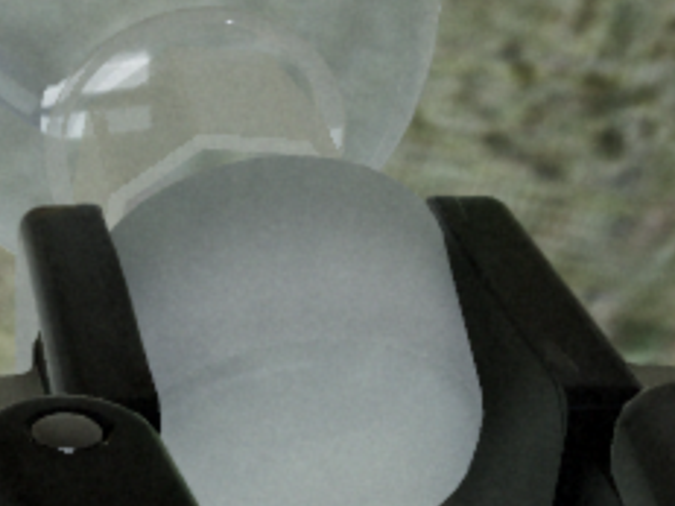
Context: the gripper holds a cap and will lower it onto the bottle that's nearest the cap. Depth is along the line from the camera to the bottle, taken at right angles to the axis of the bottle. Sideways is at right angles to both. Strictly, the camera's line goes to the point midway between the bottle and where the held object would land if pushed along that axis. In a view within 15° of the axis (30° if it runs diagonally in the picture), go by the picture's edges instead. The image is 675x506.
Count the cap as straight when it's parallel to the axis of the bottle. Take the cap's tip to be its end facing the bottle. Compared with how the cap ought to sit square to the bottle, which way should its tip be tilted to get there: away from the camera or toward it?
Away from the camera
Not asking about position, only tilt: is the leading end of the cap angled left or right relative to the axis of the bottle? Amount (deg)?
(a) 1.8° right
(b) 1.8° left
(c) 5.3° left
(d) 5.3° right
d
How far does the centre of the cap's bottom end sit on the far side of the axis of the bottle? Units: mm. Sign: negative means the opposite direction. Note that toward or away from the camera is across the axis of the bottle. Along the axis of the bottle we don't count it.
-3
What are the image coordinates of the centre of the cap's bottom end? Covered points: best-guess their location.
(261,280)
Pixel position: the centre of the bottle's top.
(227,249)
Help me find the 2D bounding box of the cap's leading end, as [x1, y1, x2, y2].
[83, 153, 443, 390]
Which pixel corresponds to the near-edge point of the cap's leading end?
(220,162)
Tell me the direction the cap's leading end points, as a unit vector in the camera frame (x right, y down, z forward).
[0.00, -0.77, 0.64]
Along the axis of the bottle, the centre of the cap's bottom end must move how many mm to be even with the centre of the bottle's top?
10 mm
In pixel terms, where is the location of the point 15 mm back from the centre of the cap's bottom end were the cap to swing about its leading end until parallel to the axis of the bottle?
(297,389)
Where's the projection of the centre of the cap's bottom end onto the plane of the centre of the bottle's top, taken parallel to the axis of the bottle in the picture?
(240,216)
